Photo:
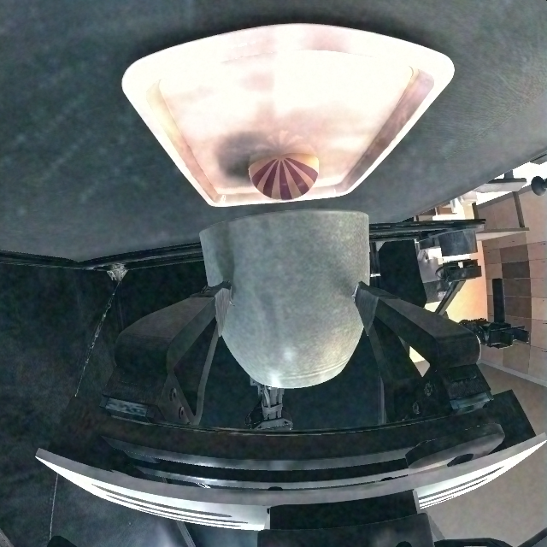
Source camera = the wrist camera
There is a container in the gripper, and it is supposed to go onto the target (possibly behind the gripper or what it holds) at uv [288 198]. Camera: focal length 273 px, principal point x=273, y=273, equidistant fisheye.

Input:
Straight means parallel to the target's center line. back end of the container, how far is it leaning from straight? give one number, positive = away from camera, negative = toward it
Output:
+5°
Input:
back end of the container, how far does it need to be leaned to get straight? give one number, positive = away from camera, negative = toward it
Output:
-5°
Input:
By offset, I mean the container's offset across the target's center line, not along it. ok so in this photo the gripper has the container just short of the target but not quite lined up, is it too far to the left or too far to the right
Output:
too far to the left
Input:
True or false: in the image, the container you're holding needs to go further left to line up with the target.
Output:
False
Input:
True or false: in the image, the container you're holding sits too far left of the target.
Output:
True
